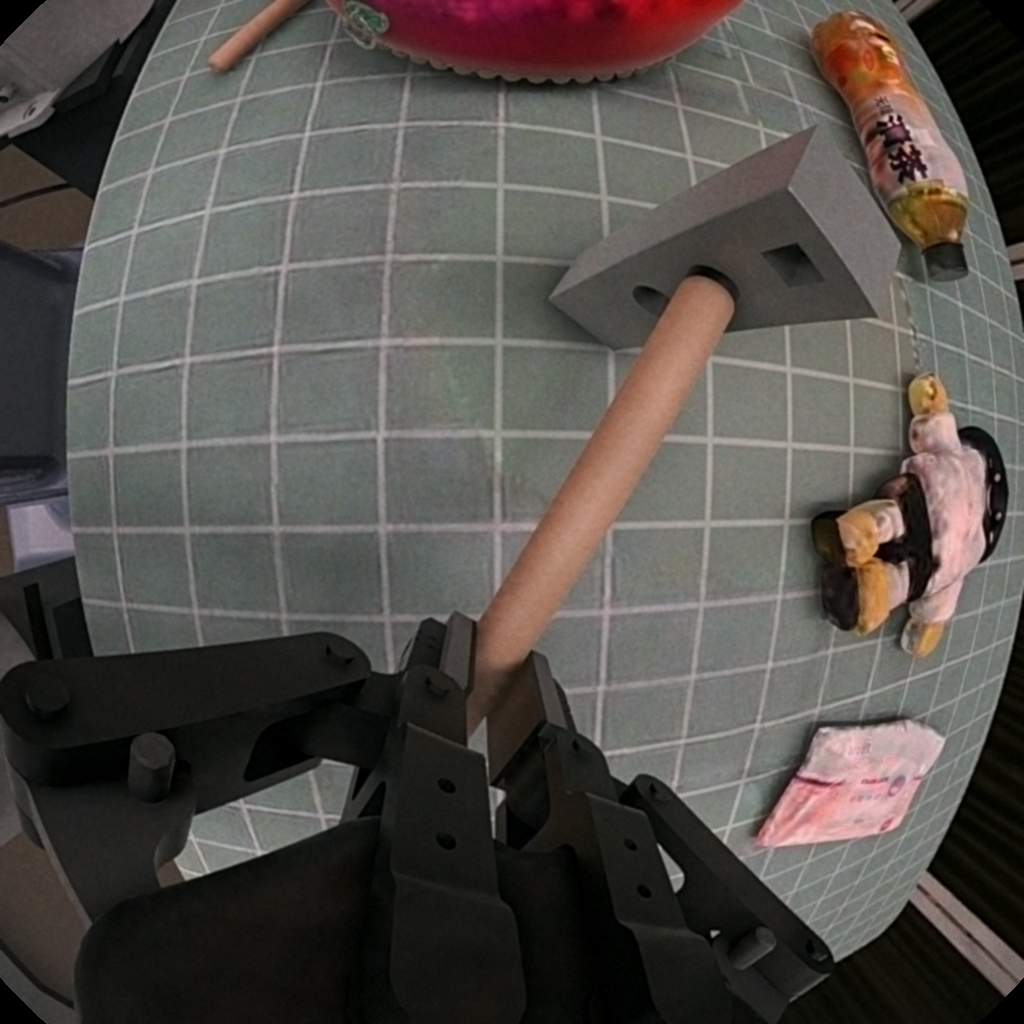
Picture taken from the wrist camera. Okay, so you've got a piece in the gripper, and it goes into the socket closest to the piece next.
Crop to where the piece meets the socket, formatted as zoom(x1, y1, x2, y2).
zoom(520, 210, 770, 460)
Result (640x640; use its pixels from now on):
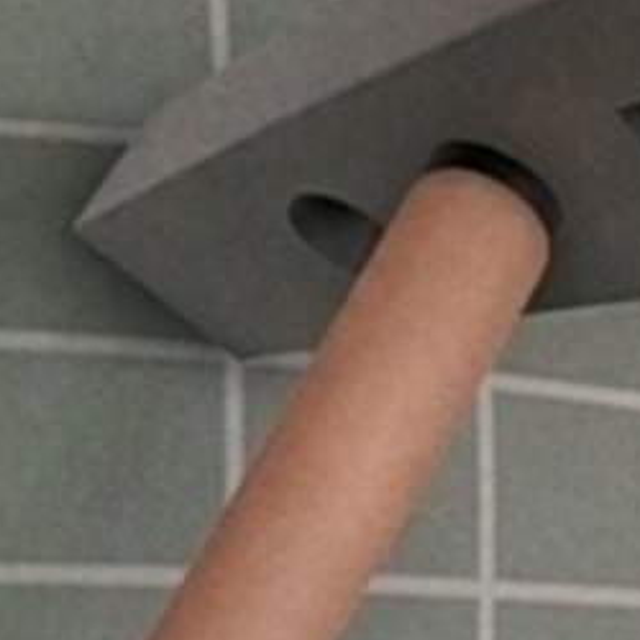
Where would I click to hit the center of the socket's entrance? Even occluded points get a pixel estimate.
[493, 195]
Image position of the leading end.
[491, 204]
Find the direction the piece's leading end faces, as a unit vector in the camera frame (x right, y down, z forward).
[0.51, -0.85, -0.12]
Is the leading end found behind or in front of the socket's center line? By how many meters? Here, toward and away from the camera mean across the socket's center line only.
0.0016 m in front
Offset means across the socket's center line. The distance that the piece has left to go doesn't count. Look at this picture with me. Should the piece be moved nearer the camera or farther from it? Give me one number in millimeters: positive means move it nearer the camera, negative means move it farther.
-1.6 mm
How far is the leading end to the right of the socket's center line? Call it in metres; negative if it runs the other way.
0.0002
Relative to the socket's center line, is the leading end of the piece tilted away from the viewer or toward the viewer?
toward
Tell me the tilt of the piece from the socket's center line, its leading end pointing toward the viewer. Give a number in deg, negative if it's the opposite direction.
5
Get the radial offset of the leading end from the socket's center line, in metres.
0.0017
